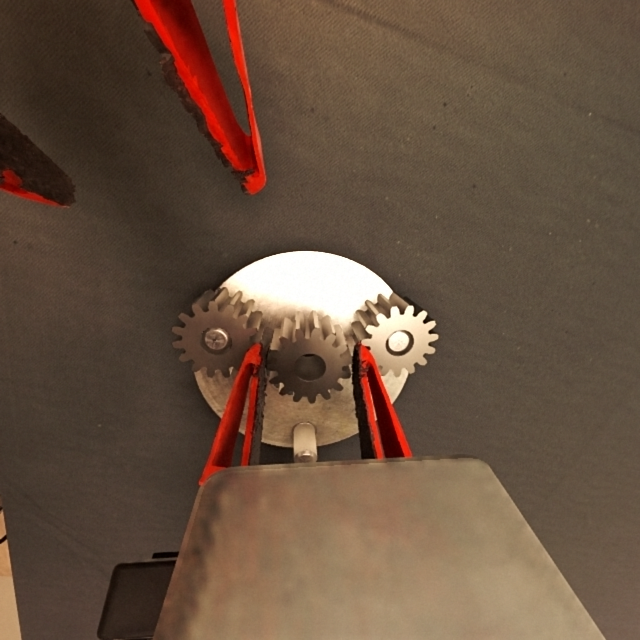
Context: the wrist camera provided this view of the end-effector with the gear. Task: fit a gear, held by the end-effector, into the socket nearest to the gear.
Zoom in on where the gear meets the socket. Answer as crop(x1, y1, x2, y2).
crop(160, 240, 360, 440)
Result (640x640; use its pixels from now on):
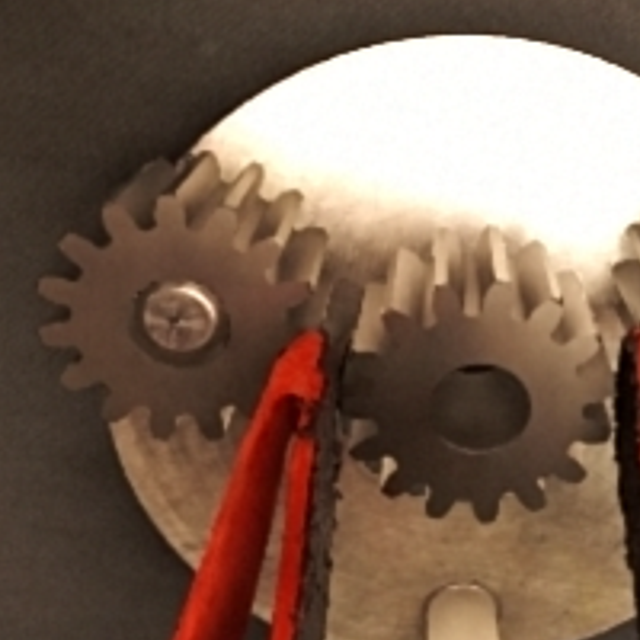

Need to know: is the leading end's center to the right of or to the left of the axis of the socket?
right

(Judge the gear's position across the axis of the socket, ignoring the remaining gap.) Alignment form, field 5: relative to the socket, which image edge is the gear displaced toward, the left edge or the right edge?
Right edge

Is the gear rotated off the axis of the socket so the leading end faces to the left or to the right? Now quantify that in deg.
right, 1°

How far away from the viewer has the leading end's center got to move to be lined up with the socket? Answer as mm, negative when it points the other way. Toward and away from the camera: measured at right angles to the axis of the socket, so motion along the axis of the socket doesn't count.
18
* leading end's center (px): x=474, y=335
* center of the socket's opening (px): x=467, y=394
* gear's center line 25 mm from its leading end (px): x=479, y=407
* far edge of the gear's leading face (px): x=484, y=437
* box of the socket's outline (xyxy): [337, 275, 594, 501]
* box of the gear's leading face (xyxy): [353, 223, 590, 437]
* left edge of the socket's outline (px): x=336, y=409
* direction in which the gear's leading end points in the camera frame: [-0.07, -0.36, 0.93]
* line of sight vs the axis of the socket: 30°
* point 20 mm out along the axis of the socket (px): x=472, y=451
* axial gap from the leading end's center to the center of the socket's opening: 11 mm
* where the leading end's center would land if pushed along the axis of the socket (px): x=471, y=309
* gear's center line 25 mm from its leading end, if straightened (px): x=482, y=407
